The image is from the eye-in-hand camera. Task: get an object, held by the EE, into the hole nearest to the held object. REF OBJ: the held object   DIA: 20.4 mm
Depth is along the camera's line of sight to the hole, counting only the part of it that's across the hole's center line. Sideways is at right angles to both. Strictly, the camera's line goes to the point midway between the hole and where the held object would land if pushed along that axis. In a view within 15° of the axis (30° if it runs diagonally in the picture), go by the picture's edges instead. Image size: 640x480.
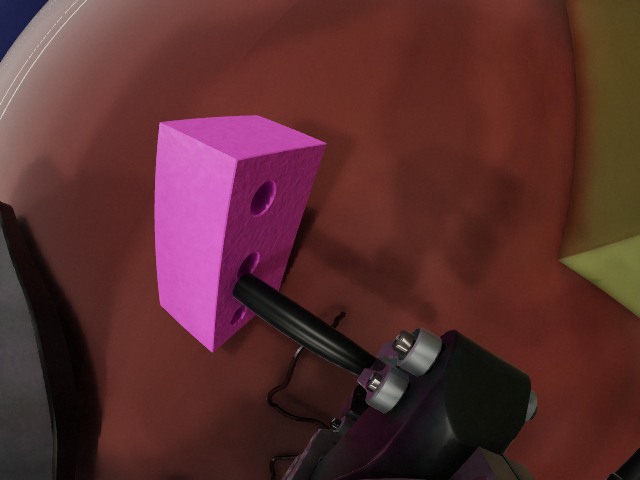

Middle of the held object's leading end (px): (241, 284)
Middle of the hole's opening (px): (248, 266)
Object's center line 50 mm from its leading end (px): (306, 328)
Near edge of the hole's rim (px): (242, 261)
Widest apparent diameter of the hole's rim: 34 px
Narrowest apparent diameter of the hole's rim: 14 px
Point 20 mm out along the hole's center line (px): (273, 283)
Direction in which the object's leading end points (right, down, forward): [-0.84, -0.50, 0.20]
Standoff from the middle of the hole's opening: 0.7 mm
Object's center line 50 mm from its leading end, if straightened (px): (305, 328)
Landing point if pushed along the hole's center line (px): (240, 283)
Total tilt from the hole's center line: 3°
